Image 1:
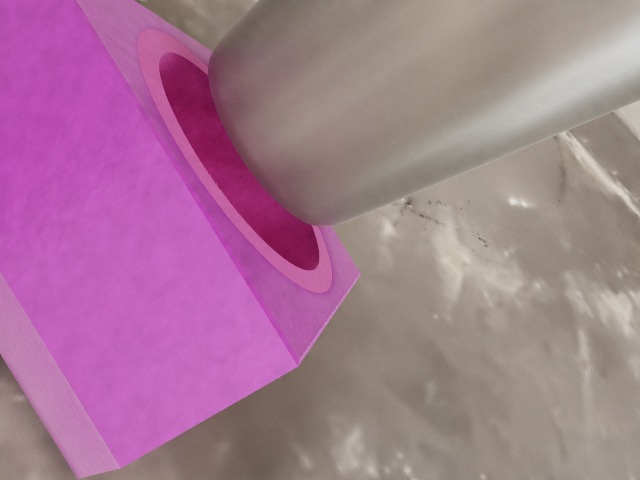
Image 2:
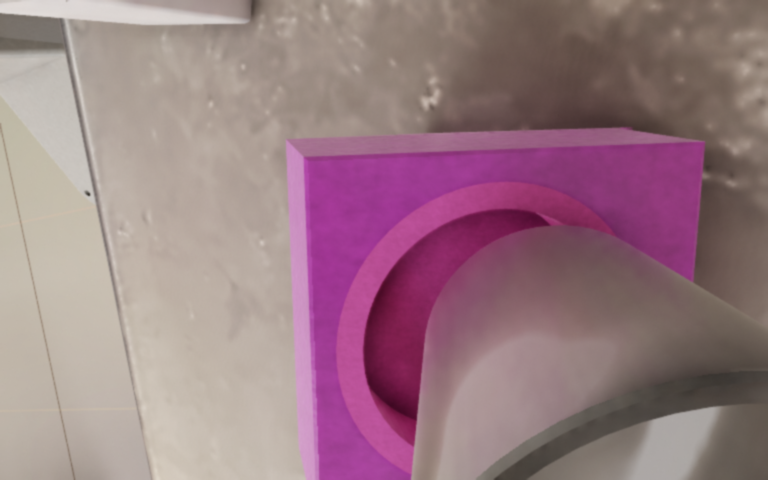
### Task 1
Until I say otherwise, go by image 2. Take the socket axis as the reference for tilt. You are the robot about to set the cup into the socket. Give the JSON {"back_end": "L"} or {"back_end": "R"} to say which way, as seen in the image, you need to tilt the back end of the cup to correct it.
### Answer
{"back_end": "R"}
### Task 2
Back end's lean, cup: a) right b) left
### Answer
b
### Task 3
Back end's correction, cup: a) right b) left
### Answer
a
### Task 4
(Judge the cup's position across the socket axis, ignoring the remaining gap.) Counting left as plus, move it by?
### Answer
9.8 mm
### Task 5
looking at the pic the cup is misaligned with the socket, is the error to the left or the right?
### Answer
to the right
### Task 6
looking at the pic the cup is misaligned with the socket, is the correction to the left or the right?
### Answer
to the left
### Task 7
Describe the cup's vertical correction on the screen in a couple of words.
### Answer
Move it down
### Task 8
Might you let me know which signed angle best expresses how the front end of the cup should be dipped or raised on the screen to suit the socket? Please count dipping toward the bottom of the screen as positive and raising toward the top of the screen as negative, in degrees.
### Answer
+4.1°
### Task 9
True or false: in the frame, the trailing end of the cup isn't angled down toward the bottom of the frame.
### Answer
False
